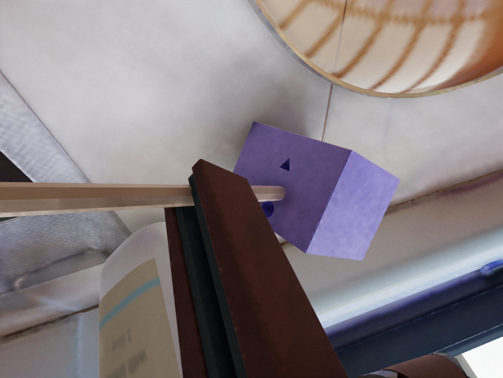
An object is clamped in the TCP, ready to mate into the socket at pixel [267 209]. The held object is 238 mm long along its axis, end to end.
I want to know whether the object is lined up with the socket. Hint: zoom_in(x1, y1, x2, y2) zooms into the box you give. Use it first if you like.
zoom_in(220, 120, 340, 240)
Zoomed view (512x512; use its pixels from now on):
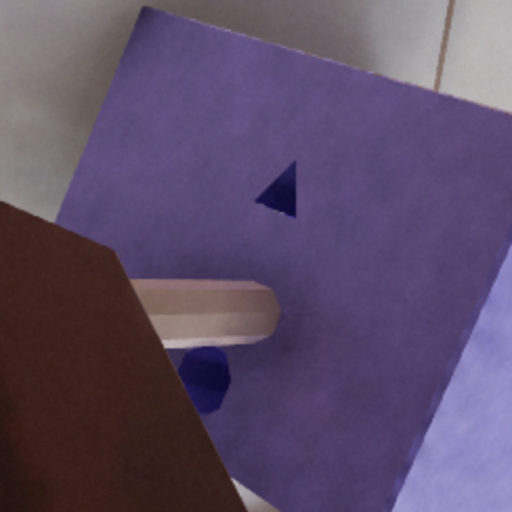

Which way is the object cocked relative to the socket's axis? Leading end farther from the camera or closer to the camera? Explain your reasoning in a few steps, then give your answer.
If it were straight, the object would be seen about 43° from end-on
It's seen about 27° from end-on
Its rear end leans 43 - 27 = 16° closer to the camera, so its leading end points farther from the camera
=> Farther

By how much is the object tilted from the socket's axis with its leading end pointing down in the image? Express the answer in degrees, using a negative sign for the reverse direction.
-9

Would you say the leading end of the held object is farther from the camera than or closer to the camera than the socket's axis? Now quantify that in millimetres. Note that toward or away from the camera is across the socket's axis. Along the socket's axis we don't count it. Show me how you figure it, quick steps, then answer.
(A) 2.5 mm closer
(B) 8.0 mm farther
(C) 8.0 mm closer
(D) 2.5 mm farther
Leading end at (252, 312), socket at (202, 380)
Gap along the axis ≈ 3.5 mm
Pushed straight in, it lands at (273, 318)
Its miss has a component of 52.4 px closer to the camera
Scale that way ≈ 6.53 px/mm
Offset = 52.4 / 6.53 = 8.0 mm
=> C

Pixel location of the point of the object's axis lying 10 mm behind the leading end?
(208, 313)

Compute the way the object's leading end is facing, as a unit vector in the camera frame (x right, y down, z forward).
[0.53, 0.00, 0.85]

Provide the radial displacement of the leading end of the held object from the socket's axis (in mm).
12.0
